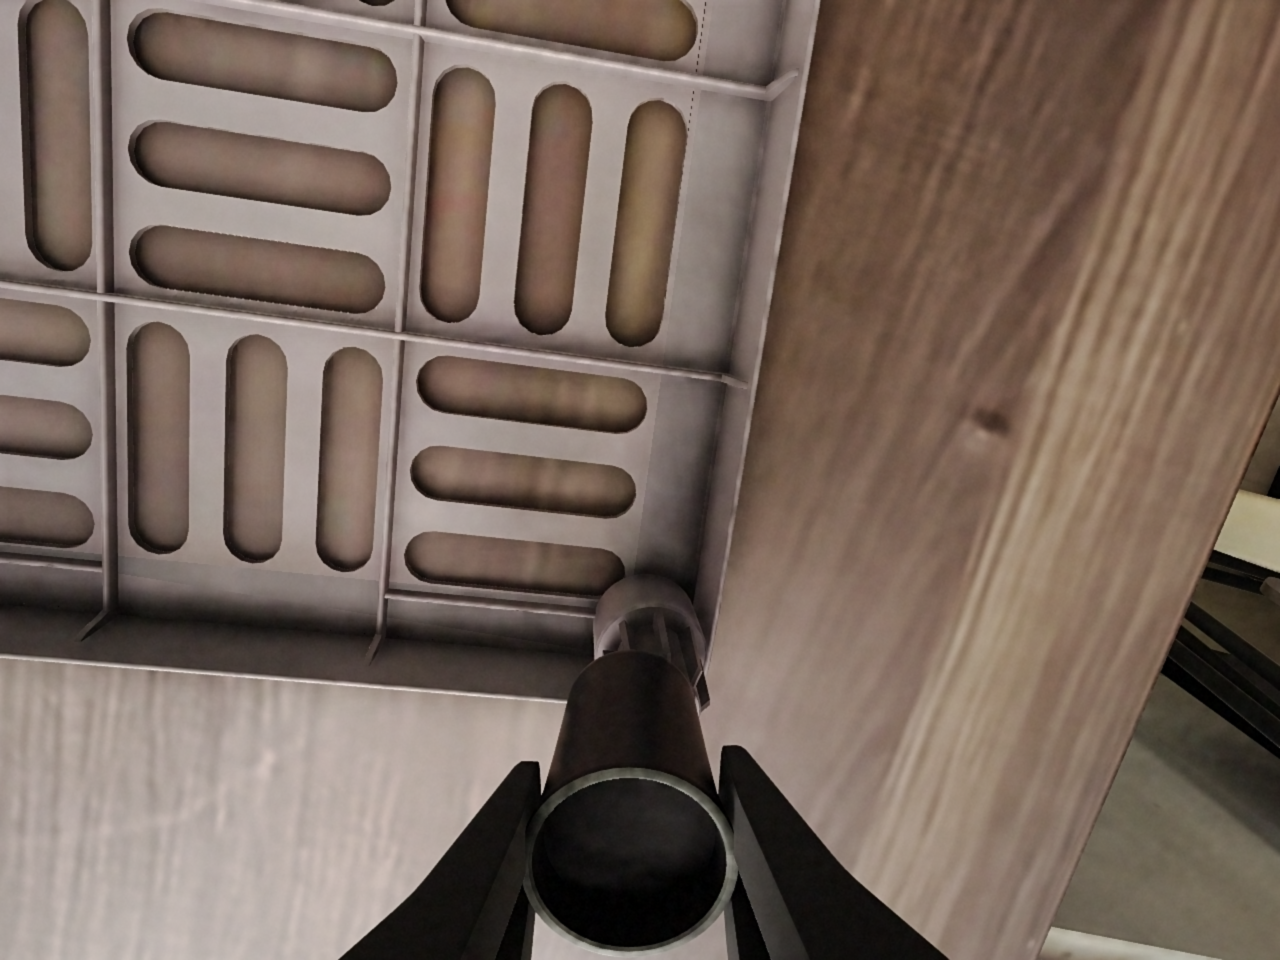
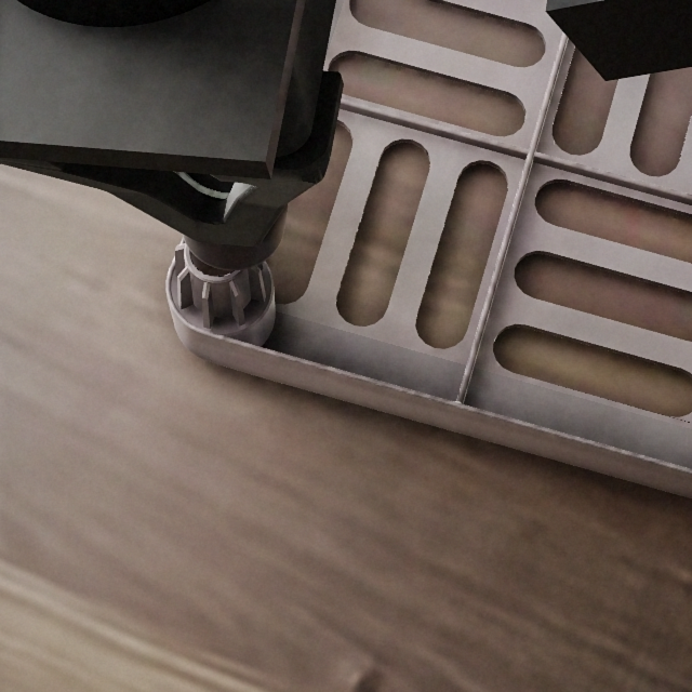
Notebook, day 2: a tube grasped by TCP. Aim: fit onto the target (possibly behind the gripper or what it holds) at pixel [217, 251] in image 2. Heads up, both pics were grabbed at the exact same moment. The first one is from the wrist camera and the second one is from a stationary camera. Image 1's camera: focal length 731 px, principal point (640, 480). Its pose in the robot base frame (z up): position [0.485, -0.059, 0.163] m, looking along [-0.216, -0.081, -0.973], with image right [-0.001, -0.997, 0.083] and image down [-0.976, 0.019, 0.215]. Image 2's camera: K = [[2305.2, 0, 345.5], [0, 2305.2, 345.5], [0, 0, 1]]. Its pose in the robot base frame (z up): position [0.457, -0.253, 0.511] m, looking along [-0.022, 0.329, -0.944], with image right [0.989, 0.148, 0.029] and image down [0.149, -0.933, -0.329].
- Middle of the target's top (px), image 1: (661, 711)
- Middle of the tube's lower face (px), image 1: (631, 704)
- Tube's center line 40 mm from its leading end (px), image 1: (629, 866)
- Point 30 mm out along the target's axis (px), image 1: (685, 822)
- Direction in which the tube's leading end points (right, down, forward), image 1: [0.00, -0.21, 0.98]
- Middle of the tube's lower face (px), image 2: (233, 226)
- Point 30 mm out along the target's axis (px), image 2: (213, 197)
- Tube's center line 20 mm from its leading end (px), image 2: (233, 184)
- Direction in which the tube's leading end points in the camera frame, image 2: [-0.05, 0.40, 0.92]
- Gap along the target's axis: 1 mm
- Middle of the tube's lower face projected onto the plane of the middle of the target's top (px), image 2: (233, 229)
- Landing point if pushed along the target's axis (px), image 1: (630, 700)
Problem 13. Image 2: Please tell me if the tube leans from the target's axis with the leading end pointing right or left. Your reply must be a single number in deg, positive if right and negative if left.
-1
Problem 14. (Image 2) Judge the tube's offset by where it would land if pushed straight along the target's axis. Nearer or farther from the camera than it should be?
farther
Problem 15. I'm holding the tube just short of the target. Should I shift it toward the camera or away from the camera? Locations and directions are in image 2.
I should shift it toward the camera.
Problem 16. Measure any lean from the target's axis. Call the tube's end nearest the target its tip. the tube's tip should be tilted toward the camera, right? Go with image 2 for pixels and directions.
no
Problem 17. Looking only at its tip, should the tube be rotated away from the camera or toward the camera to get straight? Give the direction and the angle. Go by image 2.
Away from the camera, 4°
